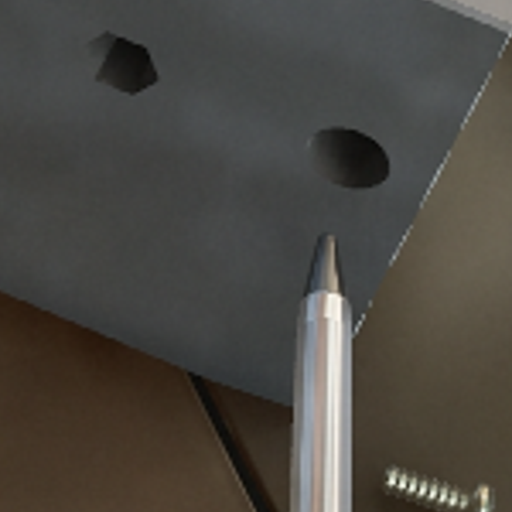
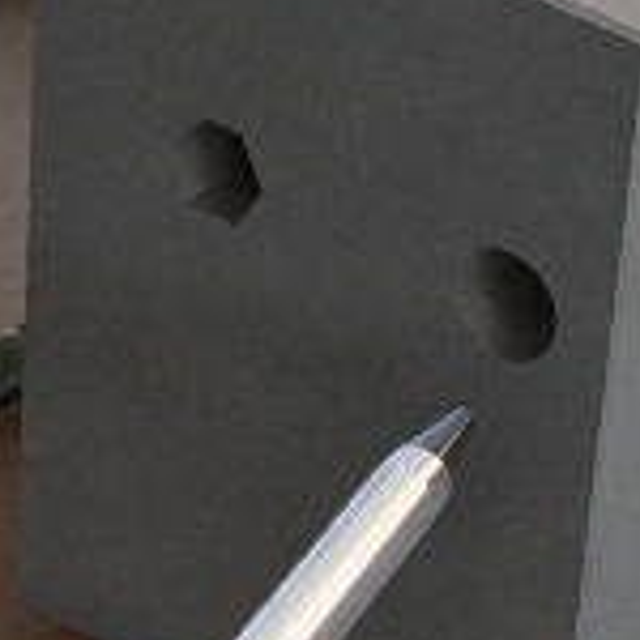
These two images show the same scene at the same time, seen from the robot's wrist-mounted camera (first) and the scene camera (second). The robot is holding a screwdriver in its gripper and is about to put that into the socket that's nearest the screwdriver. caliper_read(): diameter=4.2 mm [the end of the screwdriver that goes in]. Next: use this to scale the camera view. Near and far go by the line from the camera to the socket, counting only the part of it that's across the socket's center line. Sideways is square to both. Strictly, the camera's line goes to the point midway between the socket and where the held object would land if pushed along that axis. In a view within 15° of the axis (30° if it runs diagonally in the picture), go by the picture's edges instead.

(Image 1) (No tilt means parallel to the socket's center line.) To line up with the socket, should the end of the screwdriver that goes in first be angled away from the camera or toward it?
toward

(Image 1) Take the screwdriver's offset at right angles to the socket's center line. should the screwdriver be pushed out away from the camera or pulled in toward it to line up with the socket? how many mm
pulled in toward the camera, 5.0 mm

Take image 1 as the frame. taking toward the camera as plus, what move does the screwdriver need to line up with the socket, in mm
+5.0 mm

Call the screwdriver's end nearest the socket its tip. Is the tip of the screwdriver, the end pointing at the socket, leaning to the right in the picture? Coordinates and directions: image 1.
No

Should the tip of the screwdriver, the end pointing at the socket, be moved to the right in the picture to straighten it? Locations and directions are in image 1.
Yes
